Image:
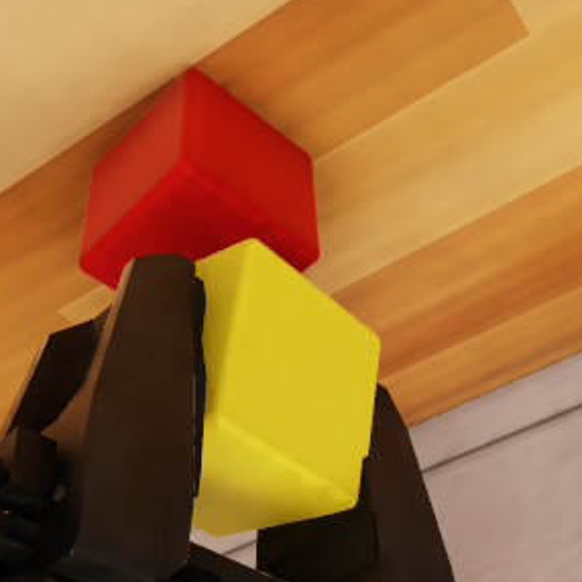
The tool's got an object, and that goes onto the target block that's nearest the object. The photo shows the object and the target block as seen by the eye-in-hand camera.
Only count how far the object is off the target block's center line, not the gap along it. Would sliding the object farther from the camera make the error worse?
No
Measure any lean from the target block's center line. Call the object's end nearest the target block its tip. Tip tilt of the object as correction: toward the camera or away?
As correction, the tip should be tilted 13° away from the camera.
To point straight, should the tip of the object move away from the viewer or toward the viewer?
away
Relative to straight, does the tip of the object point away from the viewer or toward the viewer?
toward
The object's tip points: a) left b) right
b
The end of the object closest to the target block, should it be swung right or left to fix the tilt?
It should be swung left.
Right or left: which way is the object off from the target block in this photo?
It's off to the right.
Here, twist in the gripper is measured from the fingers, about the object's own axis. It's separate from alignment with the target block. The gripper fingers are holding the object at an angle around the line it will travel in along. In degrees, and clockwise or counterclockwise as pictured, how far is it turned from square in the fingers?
6 degrees, clockwise
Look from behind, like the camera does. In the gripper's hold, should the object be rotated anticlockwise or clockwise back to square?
It should be rotated anticlockwise by 6 degrees.
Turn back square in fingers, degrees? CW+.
-6°
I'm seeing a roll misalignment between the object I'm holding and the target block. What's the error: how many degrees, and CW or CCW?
6° CW
